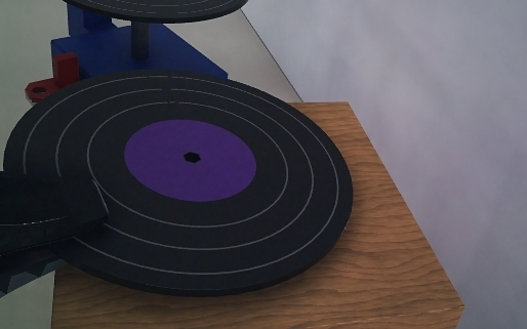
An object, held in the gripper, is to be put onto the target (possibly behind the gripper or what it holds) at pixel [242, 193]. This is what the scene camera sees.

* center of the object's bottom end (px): [190, 164]

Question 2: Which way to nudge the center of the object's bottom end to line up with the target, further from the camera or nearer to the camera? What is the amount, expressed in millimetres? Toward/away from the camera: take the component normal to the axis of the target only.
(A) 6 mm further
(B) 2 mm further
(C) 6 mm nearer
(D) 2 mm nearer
C

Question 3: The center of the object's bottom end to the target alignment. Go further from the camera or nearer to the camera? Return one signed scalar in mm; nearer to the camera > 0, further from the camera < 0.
6
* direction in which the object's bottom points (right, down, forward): [-0.26, 0.81, 0.53]
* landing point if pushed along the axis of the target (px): [189, 180]

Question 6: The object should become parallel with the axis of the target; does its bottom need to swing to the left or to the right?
right

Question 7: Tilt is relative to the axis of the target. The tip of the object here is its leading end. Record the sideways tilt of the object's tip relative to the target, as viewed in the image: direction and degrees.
Left, 5°

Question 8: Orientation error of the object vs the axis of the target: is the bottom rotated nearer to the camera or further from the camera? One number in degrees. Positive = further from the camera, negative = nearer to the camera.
1

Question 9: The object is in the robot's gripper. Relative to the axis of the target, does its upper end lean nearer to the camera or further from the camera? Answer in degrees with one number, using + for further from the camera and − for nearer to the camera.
-1
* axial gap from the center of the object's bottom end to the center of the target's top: 10 mm
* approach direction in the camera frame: [-0.17, 0.83, 0.54]
